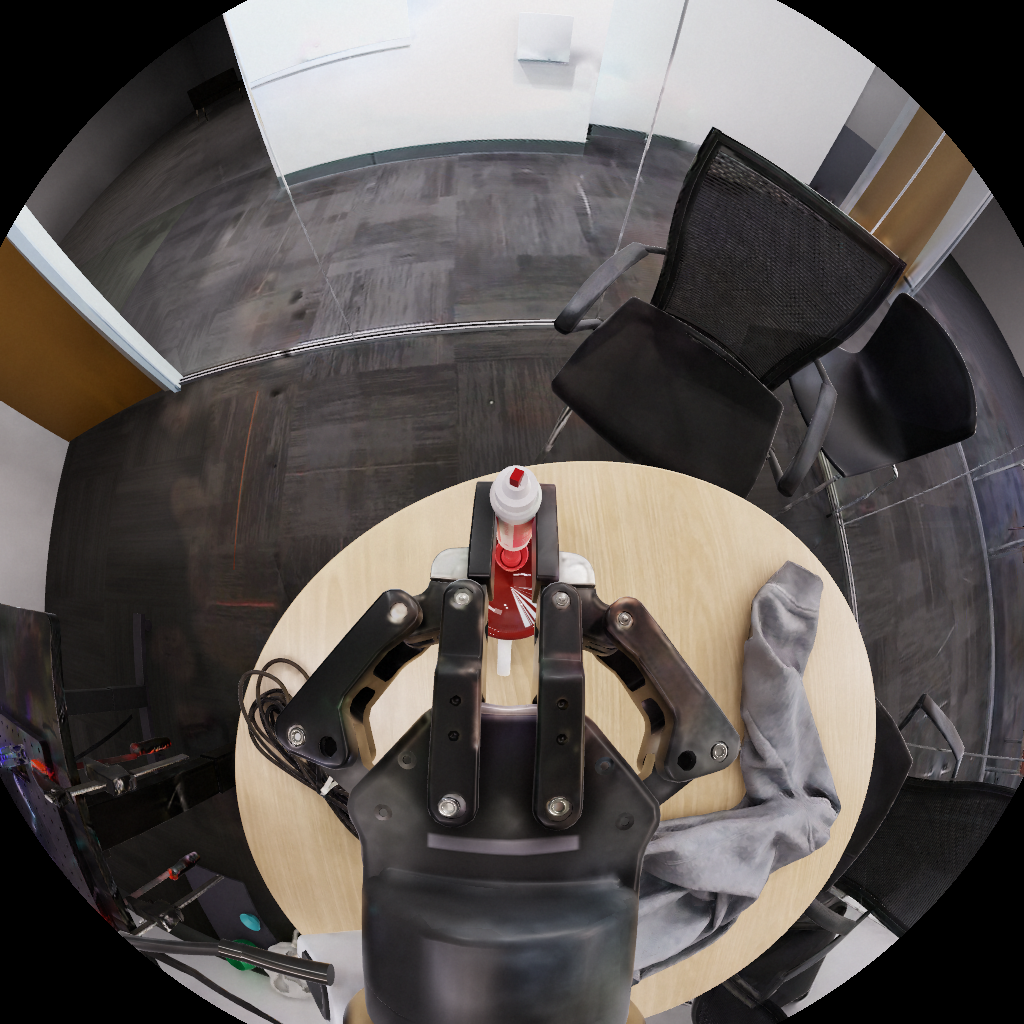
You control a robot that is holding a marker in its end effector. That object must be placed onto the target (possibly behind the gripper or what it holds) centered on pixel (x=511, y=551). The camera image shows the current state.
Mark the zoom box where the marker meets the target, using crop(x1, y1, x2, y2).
crop(460, 480, 560, 580)
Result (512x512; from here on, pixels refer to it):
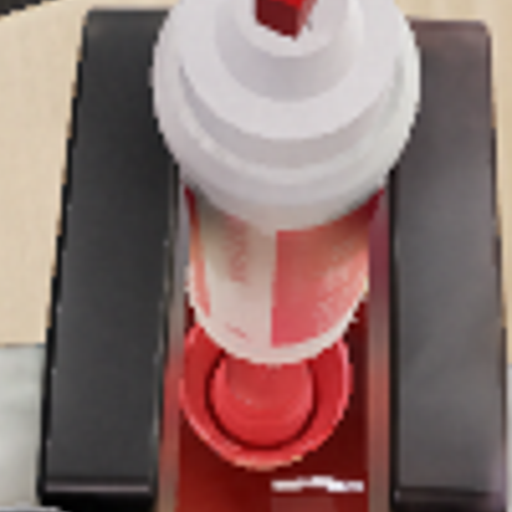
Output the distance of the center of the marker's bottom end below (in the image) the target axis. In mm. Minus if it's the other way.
-9
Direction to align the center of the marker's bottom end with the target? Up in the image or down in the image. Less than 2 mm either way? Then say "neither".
down
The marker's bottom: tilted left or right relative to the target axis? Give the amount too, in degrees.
1° right
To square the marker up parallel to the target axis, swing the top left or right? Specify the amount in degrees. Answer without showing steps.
1° right
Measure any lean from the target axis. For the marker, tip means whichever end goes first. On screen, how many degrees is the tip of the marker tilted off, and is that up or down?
4°, up
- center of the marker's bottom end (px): (274, 280)
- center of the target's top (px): (265, 368)
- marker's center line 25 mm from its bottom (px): (276, 242)
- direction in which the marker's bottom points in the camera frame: [0.00, 0.20, 0.98]
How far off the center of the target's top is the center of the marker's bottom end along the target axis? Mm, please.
Hard to tell from nearly end-on: roughly 0 to 14 mm. A side view would settle it.
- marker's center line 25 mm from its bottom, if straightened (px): (281, 222)
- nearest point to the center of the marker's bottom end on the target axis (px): (265, 364)
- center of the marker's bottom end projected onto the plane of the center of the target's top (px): (273, 284)
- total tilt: 4°
